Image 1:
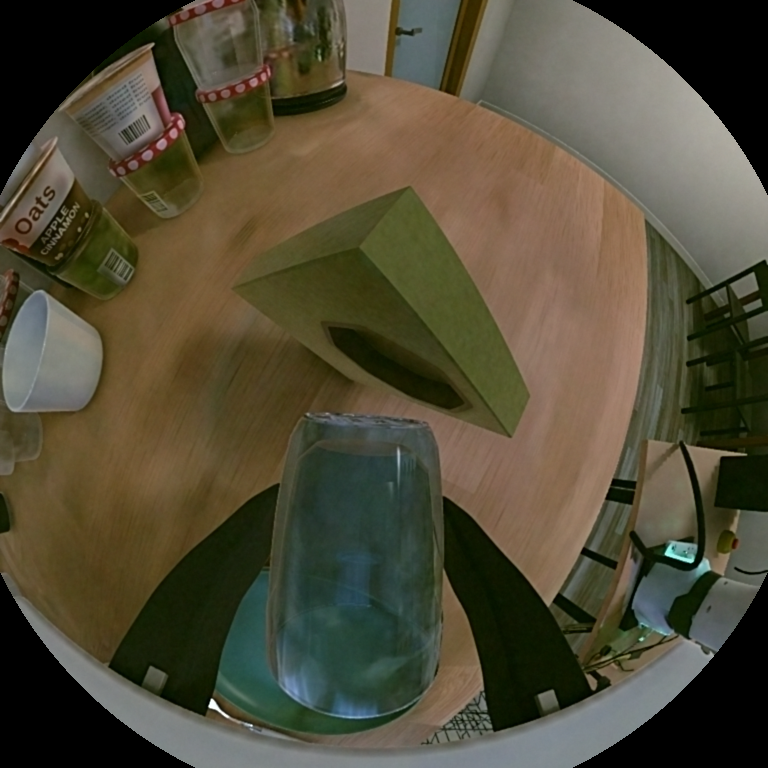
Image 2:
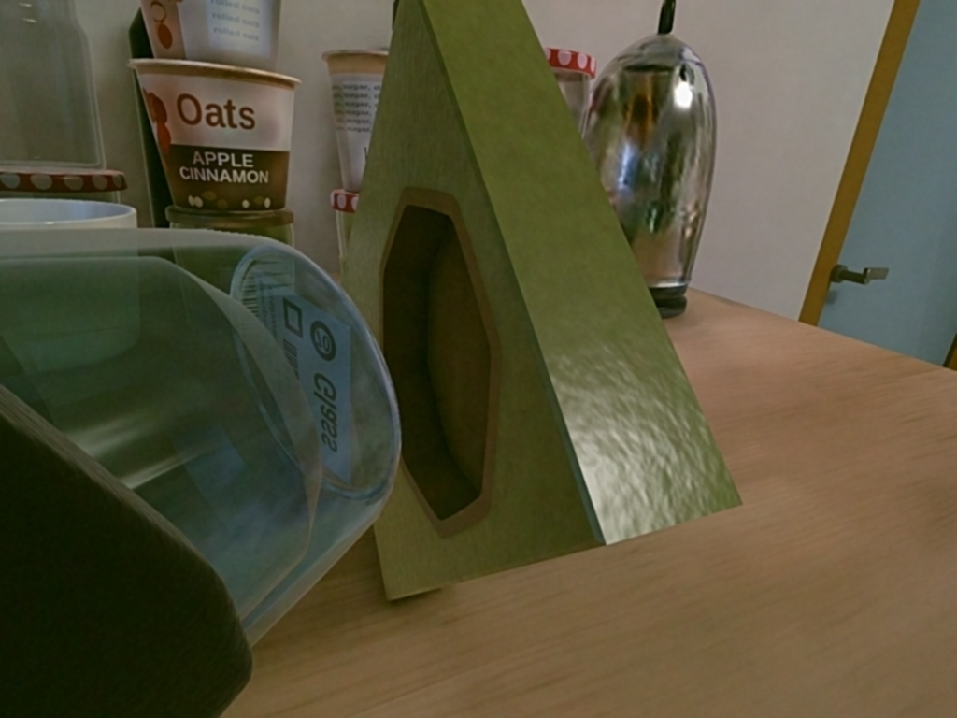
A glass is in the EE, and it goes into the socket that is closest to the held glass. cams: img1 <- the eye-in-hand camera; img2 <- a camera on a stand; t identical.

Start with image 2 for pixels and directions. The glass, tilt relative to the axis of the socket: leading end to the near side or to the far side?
far side

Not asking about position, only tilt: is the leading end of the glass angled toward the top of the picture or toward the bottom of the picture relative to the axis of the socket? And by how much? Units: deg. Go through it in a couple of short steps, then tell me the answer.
Leading end at [309, 376]
30 mm back along its center line: [120, 459]
If it were straight, that would be at [103, 397]
The difference has a component of 59.8 px toward the bottom of the picture
At about 6.98 px/mm, that's 59.8 / 6.98 = 8.6 mm
Its rear end leans asin(8.6 / 30) = 17° that way, so its leading end points toward the top of the picture
So: 17° up
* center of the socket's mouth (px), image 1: [393, 371]
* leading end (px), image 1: [365, 417]
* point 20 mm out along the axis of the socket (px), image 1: [367, 416]
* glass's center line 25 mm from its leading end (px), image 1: [361, 481]
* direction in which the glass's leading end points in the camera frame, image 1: [0.07, -1.00, 0.05]
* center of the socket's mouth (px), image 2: [422, 362]
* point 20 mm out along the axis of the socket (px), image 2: [313, 373]
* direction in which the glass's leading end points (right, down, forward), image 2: [0.63, -0.35, 0.69]
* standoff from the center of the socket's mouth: 20.6 mm
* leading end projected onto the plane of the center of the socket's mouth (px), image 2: [421, 364]
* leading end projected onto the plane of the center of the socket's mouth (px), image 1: [392, 371]
